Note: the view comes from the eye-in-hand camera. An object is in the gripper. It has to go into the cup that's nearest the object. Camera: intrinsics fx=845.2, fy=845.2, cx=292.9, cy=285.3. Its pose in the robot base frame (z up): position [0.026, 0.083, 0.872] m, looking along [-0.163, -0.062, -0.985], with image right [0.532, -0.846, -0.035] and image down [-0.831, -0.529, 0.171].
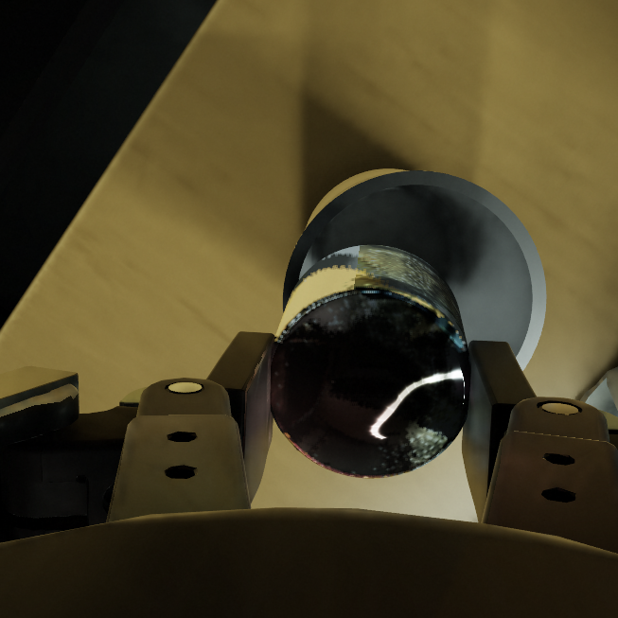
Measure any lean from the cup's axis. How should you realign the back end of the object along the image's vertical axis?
Tilt it up
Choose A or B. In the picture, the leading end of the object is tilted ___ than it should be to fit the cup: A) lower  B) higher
B
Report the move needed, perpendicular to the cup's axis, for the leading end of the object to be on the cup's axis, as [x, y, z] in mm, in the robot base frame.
[8.5, -6.0, 0.0]
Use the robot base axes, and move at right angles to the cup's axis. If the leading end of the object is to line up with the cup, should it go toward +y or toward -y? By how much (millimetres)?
-y, 6.0 mm
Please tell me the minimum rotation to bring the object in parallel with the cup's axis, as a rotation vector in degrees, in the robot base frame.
[-1, 10, 0]
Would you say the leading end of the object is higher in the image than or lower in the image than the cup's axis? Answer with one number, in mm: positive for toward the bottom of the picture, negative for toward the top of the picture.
4.1
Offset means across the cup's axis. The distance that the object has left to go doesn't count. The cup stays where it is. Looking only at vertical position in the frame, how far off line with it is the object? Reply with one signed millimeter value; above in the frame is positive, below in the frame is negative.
-4.1 mm
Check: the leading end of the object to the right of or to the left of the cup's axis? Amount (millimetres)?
left, 9.6 mm
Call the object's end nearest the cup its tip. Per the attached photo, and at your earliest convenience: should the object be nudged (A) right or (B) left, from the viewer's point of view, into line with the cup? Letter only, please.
A
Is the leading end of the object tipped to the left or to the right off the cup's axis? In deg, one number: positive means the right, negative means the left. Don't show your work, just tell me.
4
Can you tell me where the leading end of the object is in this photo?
(371, 329)
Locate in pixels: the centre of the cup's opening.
(413, 302)
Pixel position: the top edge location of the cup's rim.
(416, 184)
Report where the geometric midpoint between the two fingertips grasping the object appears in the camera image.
(367, 388)
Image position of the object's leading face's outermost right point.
(461, 332)
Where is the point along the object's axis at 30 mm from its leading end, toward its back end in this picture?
(368, 390)
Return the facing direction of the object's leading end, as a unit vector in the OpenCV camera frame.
[0.11, -0.32, 0.94]
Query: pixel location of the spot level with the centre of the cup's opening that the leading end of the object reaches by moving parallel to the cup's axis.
(369, 320)
